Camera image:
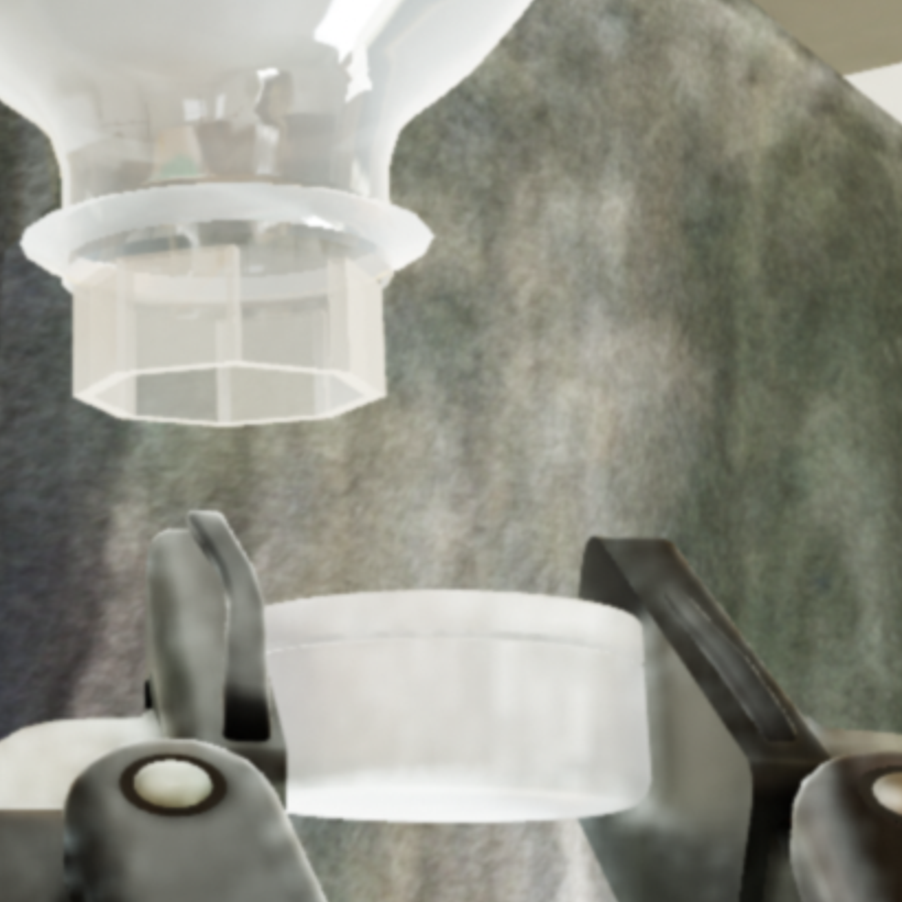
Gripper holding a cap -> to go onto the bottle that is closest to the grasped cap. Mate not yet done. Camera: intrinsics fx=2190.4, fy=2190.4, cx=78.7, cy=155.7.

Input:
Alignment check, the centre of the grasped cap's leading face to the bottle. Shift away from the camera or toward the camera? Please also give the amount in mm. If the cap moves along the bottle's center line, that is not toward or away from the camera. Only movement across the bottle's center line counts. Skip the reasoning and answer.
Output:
Away, 3 mm

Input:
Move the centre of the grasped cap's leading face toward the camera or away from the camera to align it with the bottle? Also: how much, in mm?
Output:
Away, 3 mm

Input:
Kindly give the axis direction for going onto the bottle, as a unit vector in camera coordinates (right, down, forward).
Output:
[0.00, -0.95, 0.32]

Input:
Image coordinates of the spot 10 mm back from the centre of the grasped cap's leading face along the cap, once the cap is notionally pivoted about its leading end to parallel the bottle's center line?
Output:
[439, 773]

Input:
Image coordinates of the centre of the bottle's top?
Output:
[230, 396]

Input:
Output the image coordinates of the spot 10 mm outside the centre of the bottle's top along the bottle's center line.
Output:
[232, 530]

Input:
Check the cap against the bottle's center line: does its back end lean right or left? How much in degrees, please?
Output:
Left, 1°

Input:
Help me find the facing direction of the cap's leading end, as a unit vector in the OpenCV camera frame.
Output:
[0.02, -0.93, 0.37]

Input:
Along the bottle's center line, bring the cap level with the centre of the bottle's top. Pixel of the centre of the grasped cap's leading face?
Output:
[421, 384]

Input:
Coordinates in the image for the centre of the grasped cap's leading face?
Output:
[432, 626]

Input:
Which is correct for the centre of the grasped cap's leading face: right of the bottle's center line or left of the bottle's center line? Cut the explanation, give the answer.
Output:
Right

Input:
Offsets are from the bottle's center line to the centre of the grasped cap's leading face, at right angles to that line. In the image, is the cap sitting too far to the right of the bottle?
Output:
Yes

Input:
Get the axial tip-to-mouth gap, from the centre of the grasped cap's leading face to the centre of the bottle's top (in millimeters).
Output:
17 mm

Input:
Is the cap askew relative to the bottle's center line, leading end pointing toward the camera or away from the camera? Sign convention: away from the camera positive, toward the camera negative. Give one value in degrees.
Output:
3

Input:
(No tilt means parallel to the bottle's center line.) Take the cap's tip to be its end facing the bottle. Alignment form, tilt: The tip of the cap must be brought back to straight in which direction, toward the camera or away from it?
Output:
The tip must be brought back 3° toward the camera.

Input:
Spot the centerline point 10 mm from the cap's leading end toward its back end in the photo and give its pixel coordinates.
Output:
[438, 772]
